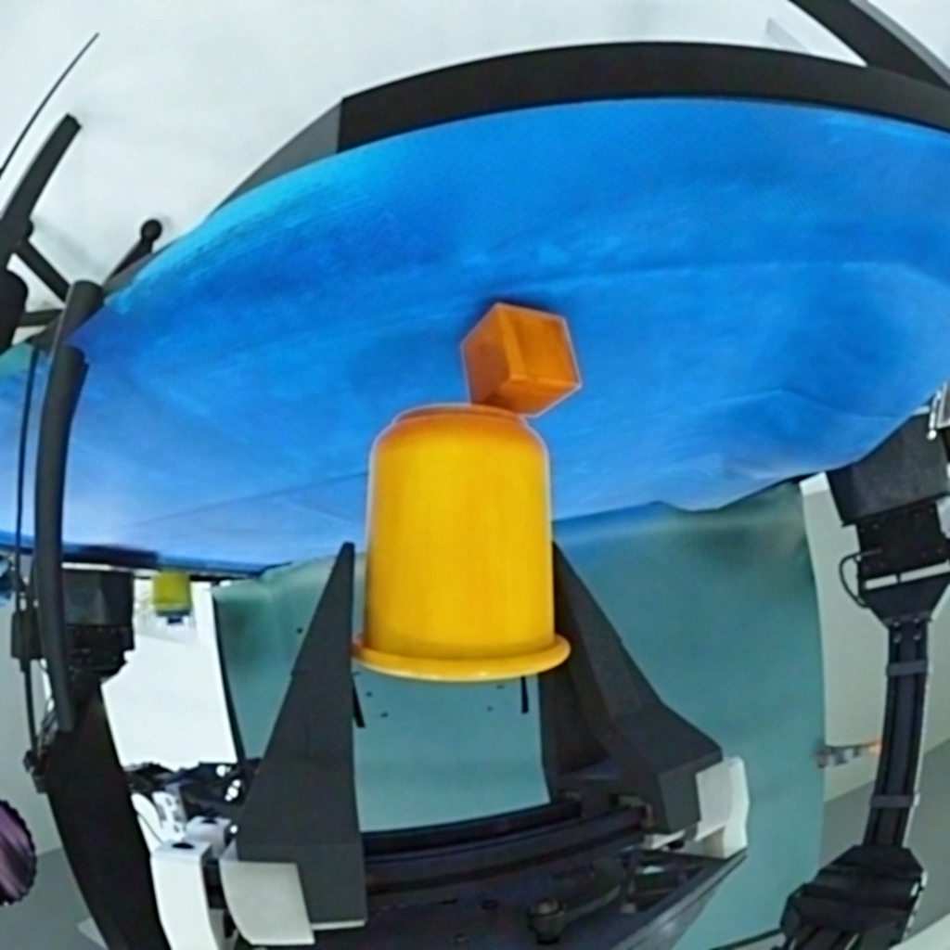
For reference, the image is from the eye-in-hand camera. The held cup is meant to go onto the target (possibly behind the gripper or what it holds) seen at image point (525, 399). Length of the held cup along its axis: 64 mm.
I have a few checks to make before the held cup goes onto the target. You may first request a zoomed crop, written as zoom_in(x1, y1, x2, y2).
zoom_in(220, 300, 650, 730)
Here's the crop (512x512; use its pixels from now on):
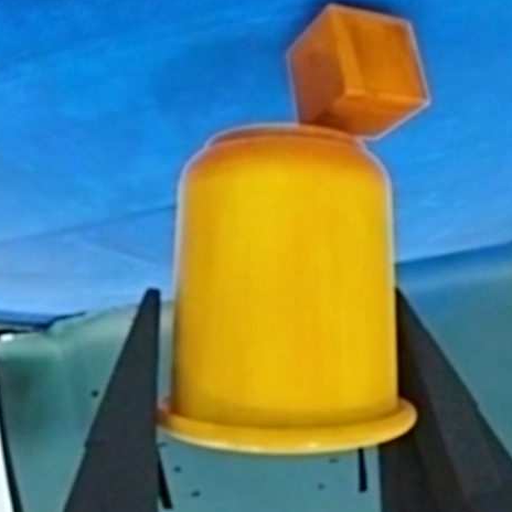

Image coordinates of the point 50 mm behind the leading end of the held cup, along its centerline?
(283, 362)

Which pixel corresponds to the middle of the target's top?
(363, 118)

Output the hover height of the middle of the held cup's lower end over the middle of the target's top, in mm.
7.2 mm

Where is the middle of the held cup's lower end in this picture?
(285, 149)

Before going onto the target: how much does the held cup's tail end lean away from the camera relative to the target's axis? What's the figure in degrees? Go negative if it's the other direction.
3

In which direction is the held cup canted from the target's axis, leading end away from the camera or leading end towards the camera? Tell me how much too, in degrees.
towards, 3°

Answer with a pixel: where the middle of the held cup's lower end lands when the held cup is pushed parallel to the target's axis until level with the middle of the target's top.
(281, 122)

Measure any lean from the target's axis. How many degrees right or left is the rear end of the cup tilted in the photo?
9° left.

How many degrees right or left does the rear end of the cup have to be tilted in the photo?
9° right.

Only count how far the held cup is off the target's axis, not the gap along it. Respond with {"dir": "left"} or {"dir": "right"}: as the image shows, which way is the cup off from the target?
{"dir": "left"}

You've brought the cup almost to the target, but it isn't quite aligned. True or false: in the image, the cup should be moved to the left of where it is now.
False

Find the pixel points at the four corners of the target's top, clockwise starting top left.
(296, 135), (346, 92), (432, 102), (376, 140)

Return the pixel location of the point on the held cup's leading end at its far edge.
(294, 168)

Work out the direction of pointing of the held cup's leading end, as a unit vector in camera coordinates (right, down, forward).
[0.01, -0.98, 0.17]

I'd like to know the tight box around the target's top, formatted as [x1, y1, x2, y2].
[296, 92, 432, 140]

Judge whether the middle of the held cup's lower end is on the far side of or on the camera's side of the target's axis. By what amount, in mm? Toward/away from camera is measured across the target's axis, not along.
camera's side, 6.8 mm

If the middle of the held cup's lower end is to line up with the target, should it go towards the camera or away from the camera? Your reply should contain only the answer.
away
